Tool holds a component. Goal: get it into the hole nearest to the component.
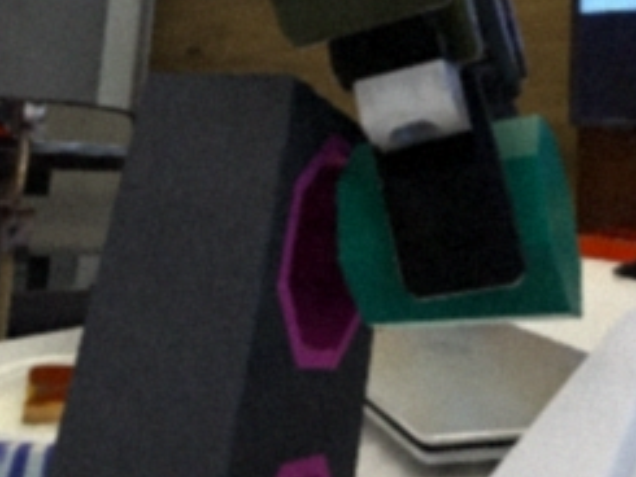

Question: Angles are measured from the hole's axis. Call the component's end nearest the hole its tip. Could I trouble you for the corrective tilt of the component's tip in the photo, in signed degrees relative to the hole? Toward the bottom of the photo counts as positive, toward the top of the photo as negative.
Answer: -11°
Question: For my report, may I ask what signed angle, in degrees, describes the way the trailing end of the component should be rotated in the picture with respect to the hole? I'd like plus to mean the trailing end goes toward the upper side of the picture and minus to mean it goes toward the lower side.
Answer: -11°
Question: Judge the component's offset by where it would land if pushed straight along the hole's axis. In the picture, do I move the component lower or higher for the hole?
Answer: Move it lower in the picture.
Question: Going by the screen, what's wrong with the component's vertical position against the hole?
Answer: It's high
